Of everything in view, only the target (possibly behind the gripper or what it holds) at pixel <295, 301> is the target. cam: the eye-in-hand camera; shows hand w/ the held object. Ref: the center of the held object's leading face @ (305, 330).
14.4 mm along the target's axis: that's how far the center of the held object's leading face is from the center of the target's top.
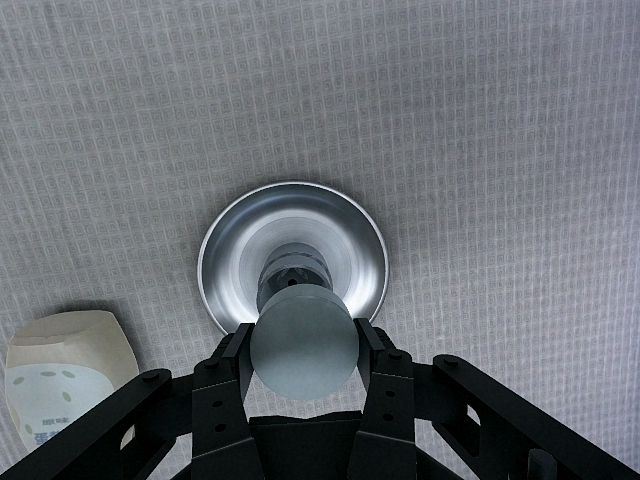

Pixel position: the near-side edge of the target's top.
(294, 264)

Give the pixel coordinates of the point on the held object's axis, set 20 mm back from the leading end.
(305, 347)

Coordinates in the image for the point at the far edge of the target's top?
(296, 336)

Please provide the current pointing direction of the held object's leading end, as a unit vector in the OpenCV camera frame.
[-0.06, -0.10, 0.99]

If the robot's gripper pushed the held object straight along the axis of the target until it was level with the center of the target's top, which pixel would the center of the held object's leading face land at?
(304, 317)

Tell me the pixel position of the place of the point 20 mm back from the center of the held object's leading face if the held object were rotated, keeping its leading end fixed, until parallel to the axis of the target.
(306, 351)

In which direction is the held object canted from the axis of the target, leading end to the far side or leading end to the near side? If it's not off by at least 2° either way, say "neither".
far side

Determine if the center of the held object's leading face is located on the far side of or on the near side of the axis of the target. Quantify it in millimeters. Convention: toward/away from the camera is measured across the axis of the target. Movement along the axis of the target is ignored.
far side, 10.6 mm

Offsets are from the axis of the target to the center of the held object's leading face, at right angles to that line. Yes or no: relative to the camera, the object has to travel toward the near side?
Yes

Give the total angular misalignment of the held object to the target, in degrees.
6°
